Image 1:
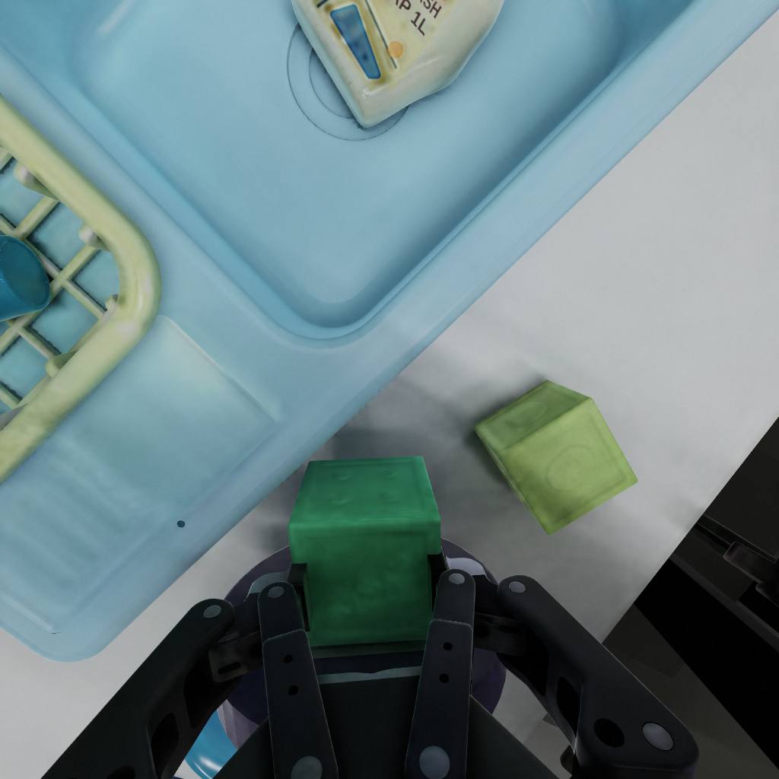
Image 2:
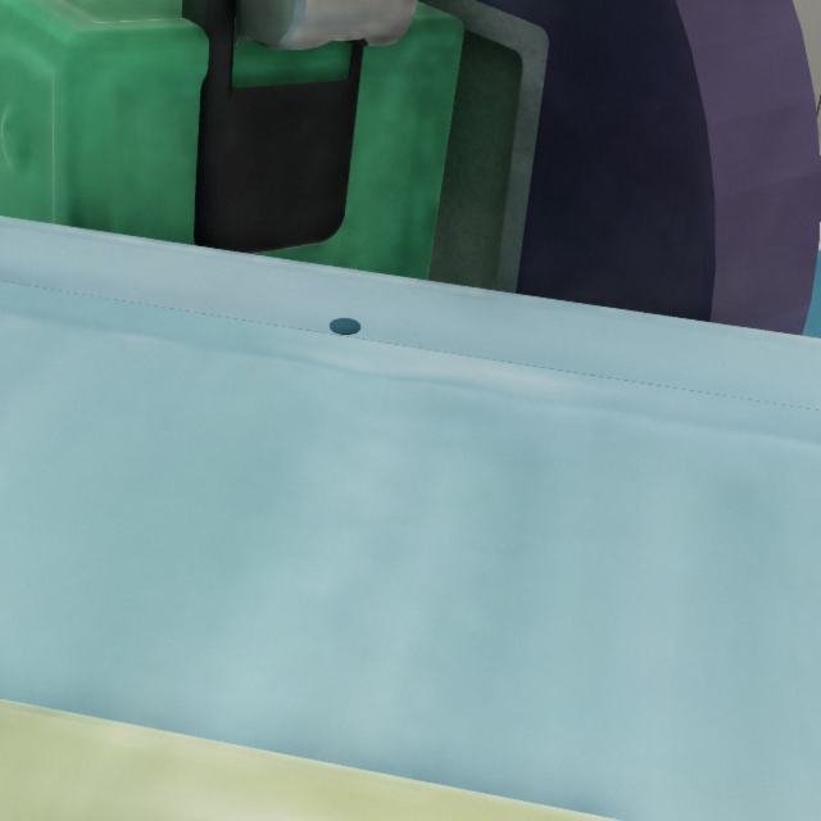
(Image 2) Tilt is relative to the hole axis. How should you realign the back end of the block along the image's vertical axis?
Tilt it down

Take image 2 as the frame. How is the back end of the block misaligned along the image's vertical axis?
Tilted up

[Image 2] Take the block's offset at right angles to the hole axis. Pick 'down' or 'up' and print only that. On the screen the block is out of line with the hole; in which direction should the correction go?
down

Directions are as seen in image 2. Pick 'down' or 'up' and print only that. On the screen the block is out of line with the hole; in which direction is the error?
up

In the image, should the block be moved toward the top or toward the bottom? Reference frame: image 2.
Bottom

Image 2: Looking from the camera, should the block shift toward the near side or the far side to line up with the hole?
Near side
